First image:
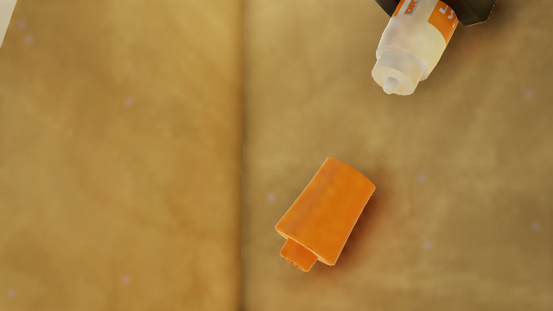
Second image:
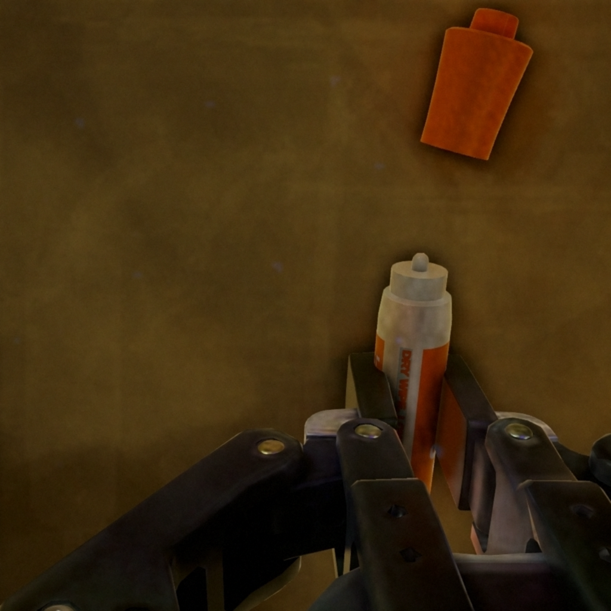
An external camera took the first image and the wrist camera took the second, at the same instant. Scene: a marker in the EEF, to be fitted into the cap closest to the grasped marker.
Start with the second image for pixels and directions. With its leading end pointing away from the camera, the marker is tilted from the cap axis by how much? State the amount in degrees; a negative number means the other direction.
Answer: -6
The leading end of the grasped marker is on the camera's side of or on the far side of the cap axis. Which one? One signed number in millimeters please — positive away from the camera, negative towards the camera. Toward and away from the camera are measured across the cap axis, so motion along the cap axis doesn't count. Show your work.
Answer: The second image: leading end at [421, 253], cap at [453, 150]
The first image: leading end at [386, 92], cap at [351, 173]
Let g be the gap along the axis, d the offset away from the second image's camera, and s the offset to the right in the second image
s ≈ 0.1 mm
In the second image it looks 23.3 mm out along the axis: 1.0 g - 0.04 d = 23.3
In the first image it looks -3.7 mm across the axis (right is positive): 0.64 d - 0.77 s = -3.7
Solving: g = 23.1 mm, d = -5.7 mm
So: -5.7
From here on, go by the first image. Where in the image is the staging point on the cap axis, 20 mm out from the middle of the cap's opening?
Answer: [390, 112]
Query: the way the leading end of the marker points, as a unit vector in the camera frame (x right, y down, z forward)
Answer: [-0.46, 0.81, -0.36]
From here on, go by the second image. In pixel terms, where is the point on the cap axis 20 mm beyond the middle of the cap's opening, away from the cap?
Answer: [426, 235]
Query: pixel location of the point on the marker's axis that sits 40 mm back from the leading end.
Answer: [405, 407]
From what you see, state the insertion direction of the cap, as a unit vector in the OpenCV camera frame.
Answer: [0.25, -0.92, -0.31]
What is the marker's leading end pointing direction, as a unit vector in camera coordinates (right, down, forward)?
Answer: [0.03, -0.93, -0.38]
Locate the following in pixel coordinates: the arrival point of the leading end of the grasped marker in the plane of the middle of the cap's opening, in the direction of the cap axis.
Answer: [454, 151]
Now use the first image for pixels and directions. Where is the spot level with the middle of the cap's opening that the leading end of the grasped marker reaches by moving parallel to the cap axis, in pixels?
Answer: [340, 163]
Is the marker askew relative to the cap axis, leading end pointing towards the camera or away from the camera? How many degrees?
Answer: towards, 12°
